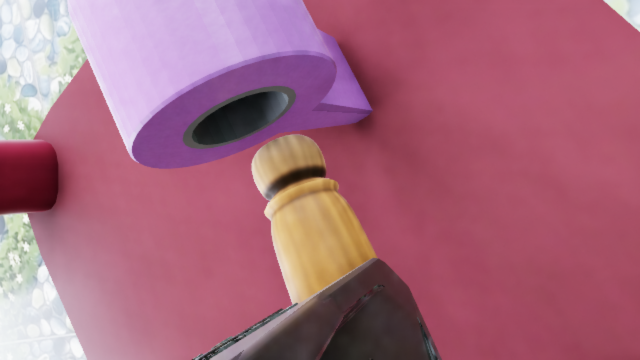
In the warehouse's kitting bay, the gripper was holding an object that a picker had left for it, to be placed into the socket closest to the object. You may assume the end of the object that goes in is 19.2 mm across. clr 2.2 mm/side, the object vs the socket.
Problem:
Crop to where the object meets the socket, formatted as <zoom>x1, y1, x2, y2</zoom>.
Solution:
<zoom>110, 30, 440, 360</zoom>
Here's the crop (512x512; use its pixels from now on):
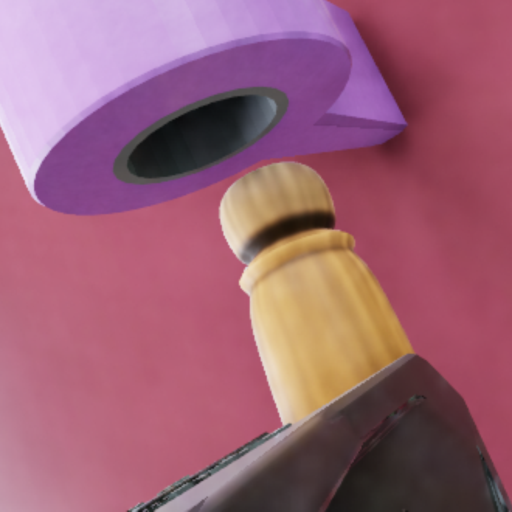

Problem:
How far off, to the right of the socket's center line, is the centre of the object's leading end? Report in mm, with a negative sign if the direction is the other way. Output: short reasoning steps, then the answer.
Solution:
Leading end at (266, 187), socket at (204, 139)
Gap along the axis ≈ 8.2 mm
Pushed straight in, it lands at (245, 144)
Its miss has a component of 34.5 px to the right
Scale that way ≈ 6.34 px/mm
Offset = 34.5 / 6.34 = 5.4 mm
Answer: 5.4

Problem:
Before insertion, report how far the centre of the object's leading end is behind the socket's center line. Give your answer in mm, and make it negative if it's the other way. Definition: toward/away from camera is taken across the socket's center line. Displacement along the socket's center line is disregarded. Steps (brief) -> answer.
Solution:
Leading end at (266, 187), socket at (204, 139)
Gap along the axis ≈ 8.2 mm
Pushed straight in, it lands at (245, 144)
Its miss has a component of 21.7 px away from the viewer
Scale that way ≈ 2.07 px/mm
Offset = 21.7 / 2.07 = 10.5 mm
Answer: 10.5

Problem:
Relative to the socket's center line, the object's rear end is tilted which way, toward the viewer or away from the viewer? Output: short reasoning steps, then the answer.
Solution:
If it were straight, the object would be seen about 77° from end-on
It's seen about 63° from end-on
Its rear end leans 77 - 63 = 14° toward the viewer, so its leading end points away from the viewer
Answer: toward

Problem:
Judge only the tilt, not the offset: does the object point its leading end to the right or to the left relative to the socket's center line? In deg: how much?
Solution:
right, 4 degrees

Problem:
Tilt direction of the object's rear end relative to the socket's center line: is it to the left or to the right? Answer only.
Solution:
left

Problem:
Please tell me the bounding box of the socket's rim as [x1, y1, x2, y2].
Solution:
[126, 94, 276, 178]

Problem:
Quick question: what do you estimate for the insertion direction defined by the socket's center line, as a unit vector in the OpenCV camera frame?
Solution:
[-0.44, -0.89, 0.12]

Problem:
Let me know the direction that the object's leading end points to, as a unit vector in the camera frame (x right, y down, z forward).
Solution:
[-0.38, -0.85, 0.36]

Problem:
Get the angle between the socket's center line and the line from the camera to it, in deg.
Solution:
70 degrees
